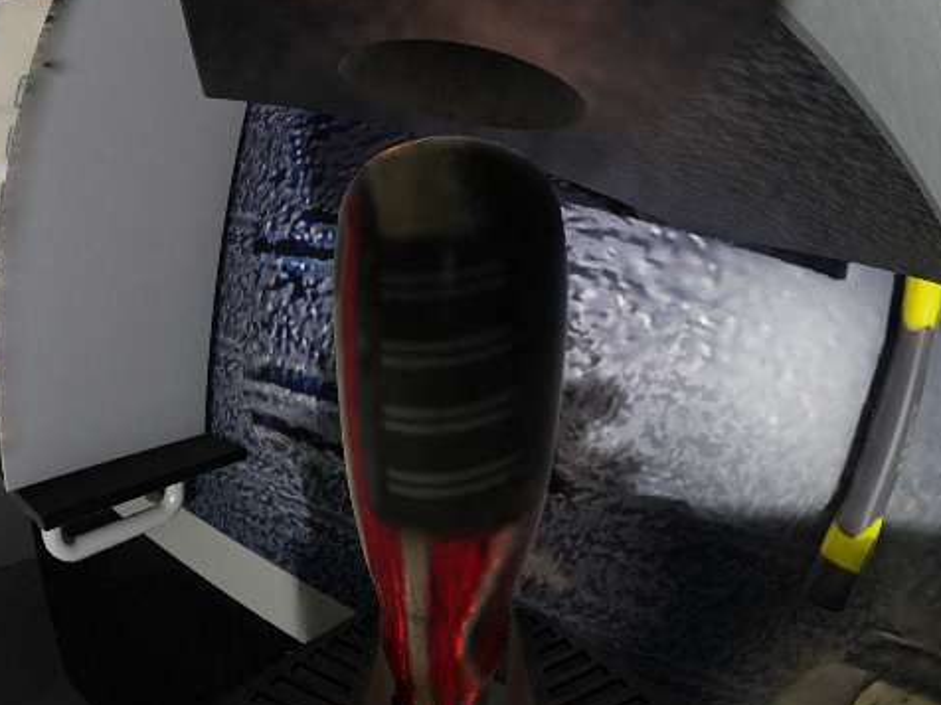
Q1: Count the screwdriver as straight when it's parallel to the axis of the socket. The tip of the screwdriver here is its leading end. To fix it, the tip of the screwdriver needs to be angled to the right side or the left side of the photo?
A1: It needs to be angled to the right side.
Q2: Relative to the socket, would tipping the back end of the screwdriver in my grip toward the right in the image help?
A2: No
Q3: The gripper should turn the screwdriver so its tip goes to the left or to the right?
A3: So the tip goes to the right.
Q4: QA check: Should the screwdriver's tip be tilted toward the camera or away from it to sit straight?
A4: The tip should be tilted 5° away from the camera.
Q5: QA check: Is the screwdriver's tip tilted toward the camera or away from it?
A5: The tip is tilted 5° toward the camera.
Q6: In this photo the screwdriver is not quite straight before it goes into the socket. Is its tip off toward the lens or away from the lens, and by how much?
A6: Toward the lens, 5°
